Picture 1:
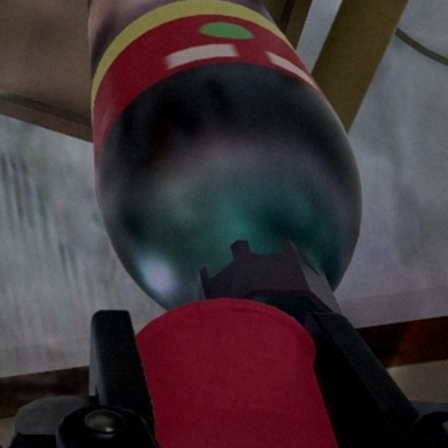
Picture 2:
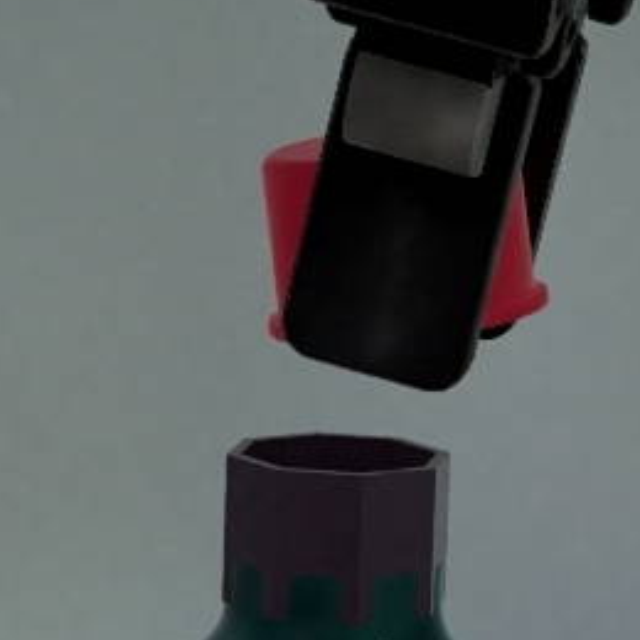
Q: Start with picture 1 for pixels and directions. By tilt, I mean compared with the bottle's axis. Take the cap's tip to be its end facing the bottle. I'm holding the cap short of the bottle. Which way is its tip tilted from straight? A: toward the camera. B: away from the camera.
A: A
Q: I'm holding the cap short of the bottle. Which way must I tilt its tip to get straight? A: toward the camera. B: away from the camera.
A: B
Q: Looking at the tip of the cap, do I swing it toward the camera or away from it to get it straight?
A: Away
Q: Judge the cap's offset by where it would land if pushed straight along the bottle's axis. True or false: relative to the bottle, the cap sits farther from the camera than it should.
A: False
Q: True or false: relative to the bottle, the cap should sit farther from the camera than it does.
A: True
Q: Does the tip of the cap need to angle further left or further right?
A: Further left
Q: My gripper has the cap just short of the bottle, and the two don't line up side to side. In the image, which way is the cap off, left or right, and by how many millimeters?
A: Left, 10.7 mm
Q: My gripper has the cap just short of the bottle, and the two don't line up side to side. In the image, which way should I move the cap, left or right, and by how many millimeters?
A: Right, 10.7 mm
